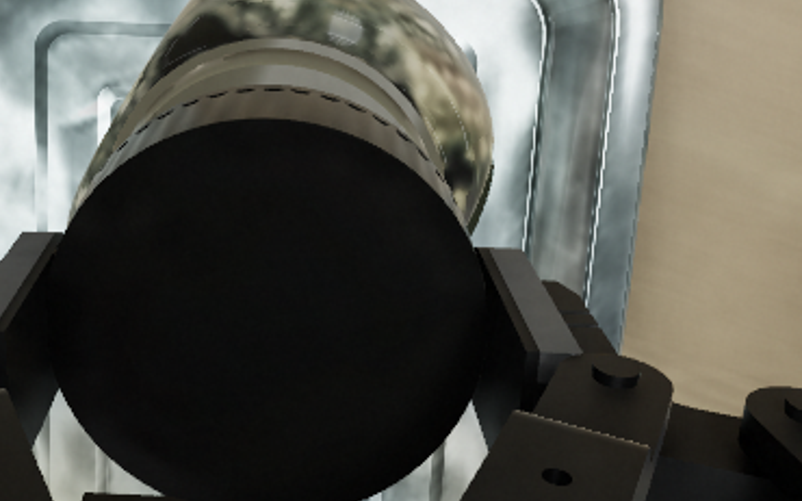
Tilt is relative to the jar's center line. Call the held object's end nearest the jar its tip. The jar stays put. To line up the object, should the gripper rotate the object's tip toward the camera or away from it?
Rotate the tip 7° away from the camera.
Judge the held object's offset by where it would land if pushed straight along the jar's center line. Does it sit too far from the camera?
Yes.
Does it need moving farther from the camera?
No.
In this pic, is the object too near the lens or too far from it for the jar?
Too far
